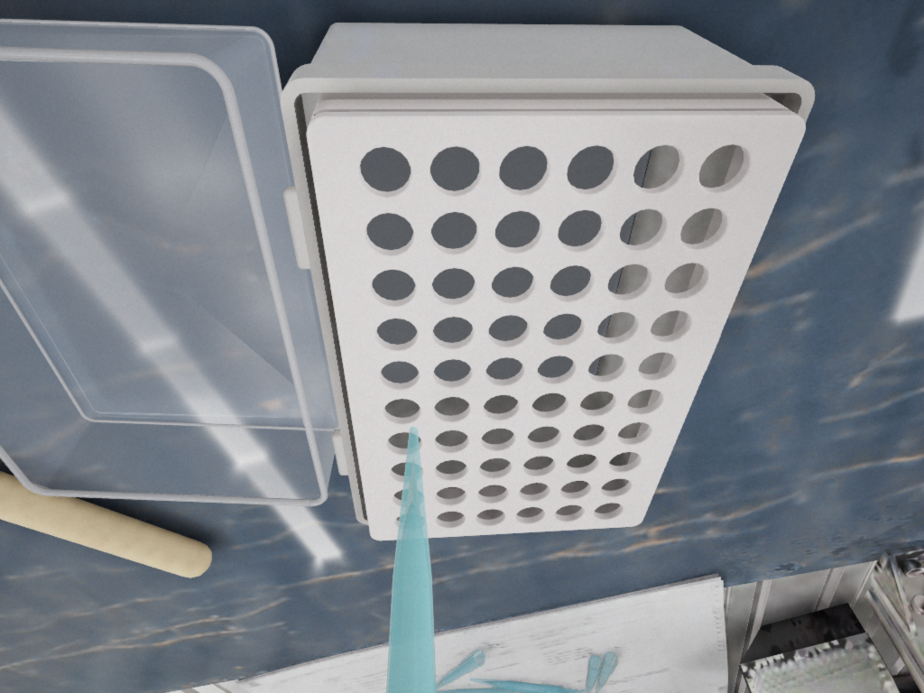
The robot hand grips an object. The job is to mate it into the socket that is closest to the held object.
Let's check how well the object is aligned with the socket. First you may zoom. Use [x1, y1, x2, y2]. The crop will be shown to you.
[300, 320, 570, 590]
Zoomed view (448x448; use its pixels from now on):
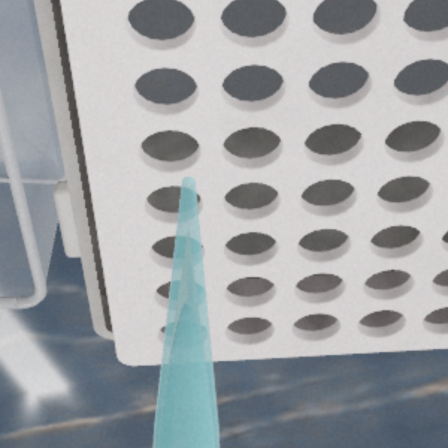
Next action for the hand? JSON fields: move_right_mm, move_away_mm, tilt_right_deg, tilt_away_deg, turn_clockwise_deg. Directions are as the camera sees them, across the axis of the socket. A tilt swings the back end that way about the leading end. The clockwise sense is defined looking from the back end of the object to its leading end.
{"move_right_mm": -2.3, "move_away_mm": 2.1, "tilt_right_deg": 1, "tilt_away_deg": 0, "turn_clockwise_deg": 0}
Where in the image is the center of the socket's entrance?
x=170, y=152
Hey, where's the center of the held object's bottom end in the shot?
x=188, y=180
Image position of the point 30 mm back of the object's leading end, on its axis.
x=186, y=416
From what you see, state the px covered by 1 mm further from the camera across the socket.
5.4
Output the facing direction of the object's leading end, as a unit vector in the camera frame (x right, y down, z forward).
[-0.06, -0.64, 0.76]
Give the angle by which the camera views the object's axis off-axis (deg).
48 deg
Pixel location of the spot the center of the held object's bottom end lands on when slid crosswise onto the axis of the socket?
x=169, y=192
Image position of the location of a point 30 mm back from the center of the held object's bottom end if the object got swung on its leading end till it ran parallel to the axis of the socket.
x=191, y=417
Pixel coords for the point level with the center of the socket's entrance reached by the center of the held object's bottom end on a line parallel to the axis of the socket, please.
x=188, y=141
